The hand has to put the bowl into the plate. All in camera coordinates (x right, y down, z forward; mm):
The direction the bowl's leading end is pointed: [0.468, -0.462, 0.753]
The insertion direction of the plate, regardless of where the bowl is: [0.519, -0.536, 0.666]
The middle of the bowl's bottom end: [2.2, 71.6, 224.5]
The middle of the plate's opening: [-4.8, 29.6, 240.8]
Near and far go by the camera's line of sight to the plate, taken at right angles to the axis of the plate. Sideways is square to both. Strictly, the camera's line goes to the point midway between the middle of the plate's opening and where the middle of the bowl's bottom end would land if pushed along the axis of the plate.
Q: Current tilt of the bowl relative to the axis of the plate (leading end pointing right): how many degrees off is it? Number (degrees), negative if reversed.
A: 0
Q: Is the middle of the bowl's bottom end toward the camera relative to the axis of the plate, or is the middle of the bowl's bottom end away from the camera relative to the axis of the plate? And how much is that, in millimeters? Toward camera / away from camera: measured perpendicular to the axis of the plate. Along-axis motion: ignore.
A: Away, 10.5 mm
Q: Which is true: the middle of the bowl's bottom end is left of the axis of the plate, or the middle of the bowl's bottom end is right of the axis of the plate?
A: Right
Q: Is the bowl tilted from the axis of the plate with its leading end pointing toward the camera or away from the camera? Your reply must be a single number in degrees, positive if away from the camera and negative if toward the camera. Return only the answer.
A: 7
